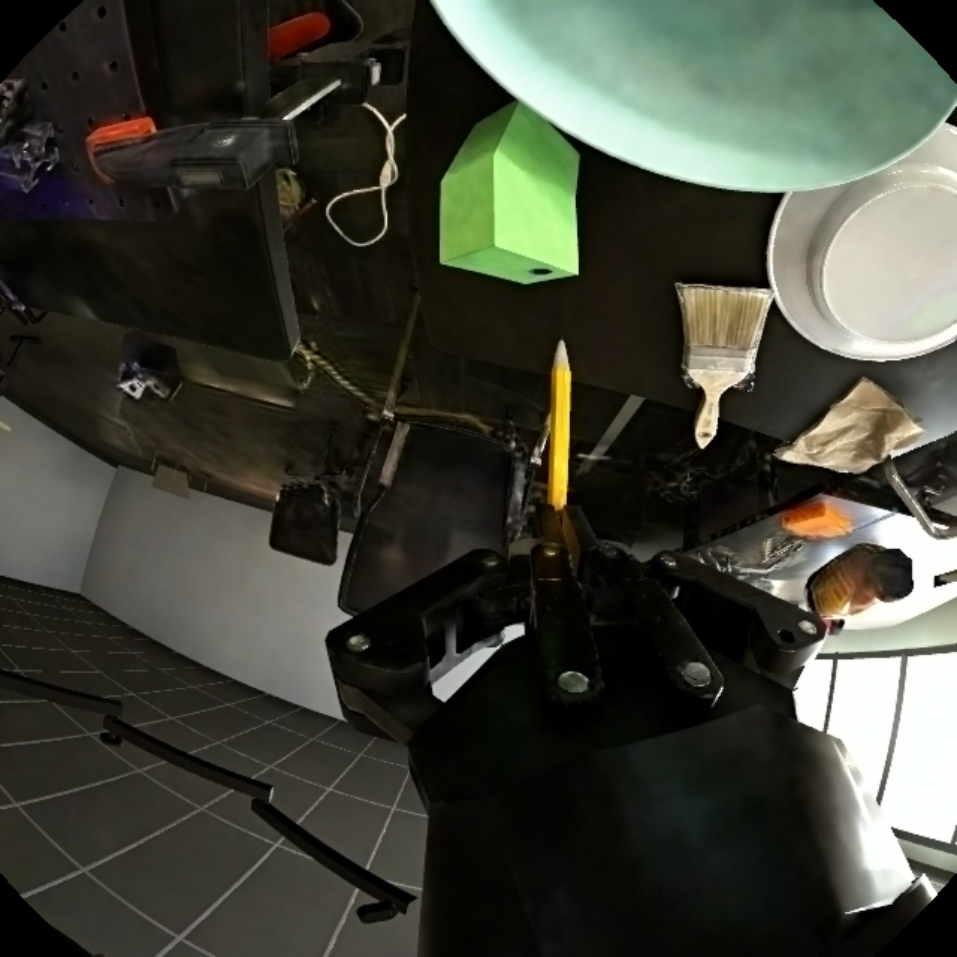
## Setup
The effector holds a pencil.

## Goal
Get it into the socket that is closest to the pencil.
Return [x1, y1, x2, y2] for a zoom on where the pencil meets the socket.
[450, 210, 660, 420]
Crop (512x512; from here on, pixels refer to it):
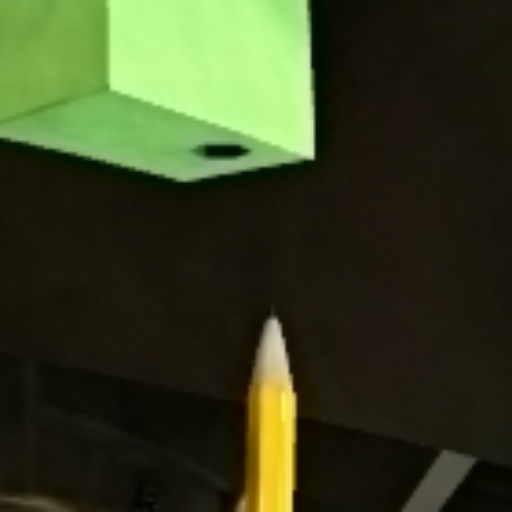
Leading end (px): x=271, y=304
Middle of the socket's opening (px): x=220, y=151
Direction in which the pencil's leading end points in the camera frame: [0.02, -0.99, -0.12]
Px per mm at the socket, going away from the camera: 1.6
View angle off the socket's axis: 75 degrees
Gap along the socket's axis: 26.1 mm
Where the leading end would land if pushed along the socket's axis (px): x=269, y=151
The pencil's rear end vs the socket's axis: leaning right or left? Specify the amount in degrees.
0 degrees
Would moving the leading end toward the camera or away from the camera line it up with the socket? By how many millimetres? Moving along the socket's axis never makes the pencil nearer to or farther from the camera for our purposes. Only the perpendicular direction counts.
Can't tell exactly from this view: somewhere between 6.0 mm toward and 4.0 mm away. A closer look or another angle would help.
